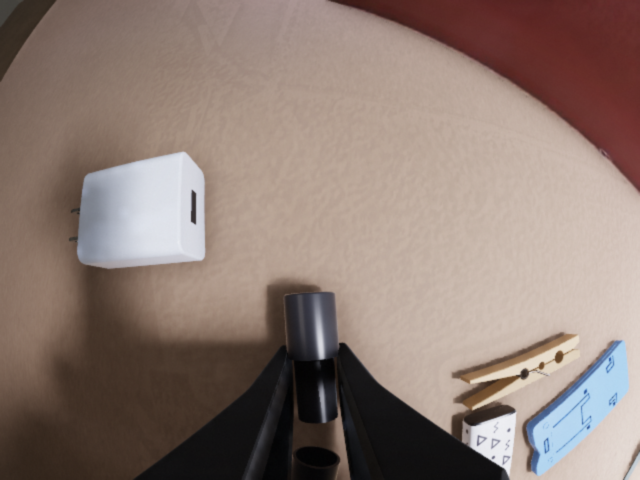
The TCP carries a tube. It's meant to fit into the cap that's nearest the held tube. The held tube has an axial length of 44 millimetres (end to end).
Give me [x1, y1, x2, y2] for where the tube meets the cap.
[230, 240, 460, 470]
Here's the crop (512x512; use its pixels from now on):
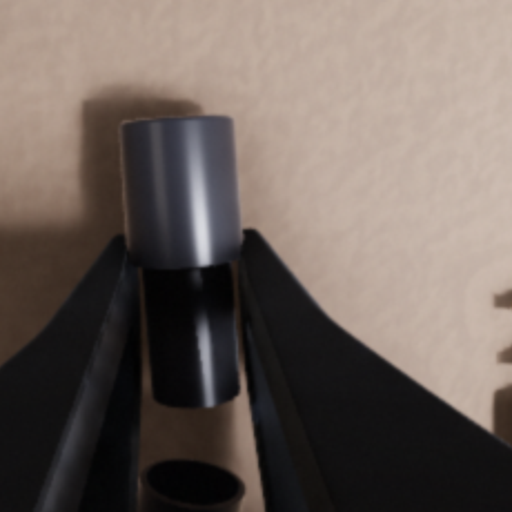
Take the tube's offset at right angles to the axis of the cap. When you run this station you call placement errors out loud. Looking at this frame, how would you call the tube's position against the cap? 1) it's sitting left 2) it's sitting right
1
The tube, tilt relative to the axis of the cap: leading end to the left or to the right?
right
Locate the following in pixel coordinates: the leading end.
[196, 393]
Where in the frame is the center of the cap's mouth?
[192, 481]
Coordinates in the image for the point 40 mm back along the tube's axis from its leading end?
[178, 142]
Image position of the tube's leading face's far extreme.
[199, 379]
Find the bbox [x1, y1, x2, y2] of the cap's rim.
[145, 460, 239, 505]
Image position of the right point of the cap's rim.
[239, 488]
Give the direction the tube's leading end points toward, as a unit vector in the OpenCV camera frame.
[0.07, 0.97, -0.22]
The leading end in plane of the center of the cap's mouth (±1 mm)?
no
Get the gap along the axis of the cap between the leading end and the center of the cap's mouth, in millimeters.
18.1 mm
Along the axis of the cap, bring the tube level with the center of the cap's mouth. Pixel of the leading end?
[179, 487]
